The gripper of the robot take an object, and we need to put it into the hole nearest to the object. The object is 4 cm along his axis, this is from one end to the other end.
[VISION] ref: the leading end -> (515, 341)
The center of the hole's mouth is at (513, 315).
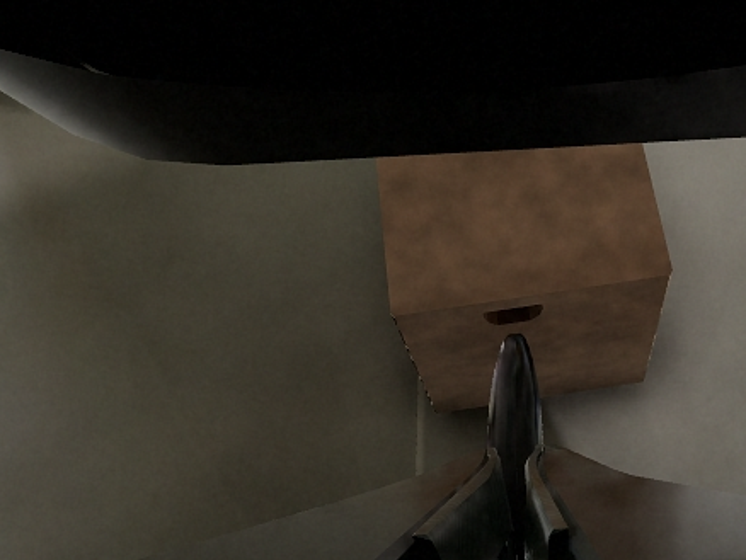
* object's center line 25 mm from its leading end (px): (515, 496)
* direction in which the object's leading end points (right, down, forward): [-0.01, -0.79, 0.61]
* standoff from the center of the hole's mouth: 2.7 mm
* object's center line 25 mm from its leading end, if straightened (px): (541, 509)
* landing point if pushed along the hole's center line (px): (513, 324)

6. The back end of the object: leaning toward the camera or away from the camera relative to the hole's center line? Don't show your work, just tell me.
toward

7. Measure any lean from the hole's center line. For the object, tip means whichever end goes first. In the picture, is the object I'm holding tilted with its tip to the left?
No

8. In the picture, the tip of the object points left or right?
right

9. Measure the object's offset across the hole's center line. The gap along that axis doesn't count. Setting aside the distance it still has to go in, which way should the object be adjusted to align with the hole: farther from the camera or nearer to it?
Nearer

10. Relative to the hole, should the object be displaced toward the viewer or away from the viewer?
Toward the viewer
